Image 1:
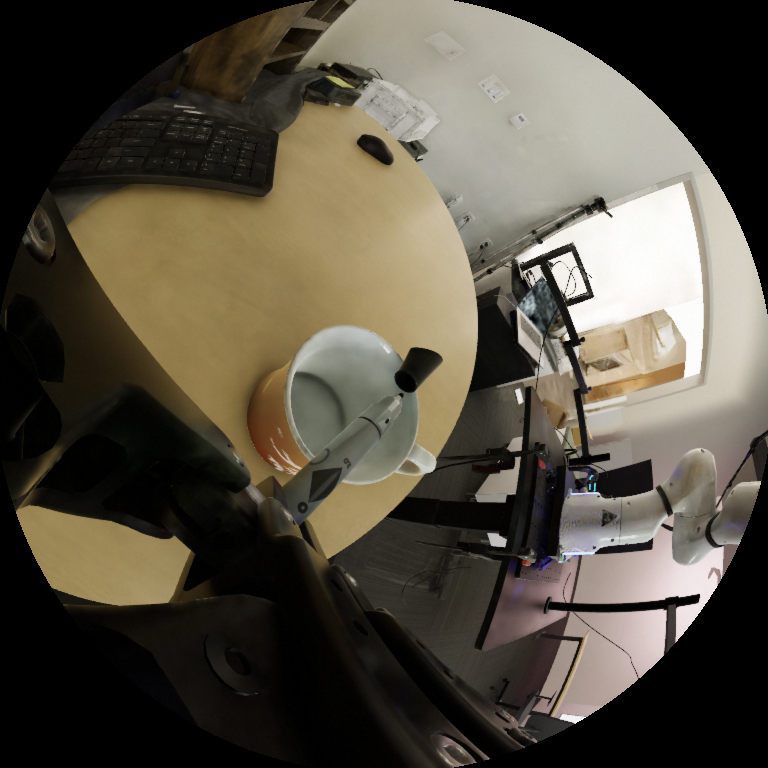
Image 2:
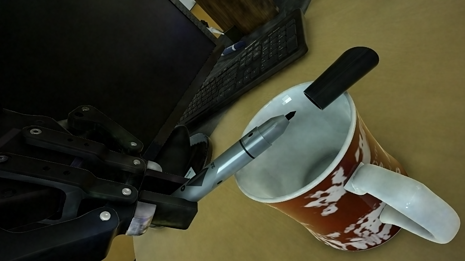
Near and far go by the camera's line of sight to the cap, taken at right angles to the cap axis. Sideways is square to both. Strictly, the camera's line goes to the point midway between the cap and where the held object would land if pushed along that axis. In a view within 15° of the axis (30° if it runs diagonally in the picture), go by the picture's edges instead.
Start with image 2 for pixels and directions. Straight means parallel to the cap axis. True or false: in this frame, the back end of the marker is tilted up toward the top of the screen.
True
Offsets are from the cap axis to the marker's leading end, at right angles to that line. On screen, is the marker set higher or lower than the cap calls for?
higher
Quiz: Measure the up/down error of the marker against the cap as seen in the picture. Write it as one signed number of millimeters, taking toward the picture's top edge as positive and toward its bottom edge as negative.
+2.4 mm
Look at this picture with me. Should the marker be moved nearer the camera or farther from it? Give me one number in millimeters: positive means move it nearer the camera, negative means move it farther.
-4.5 mm
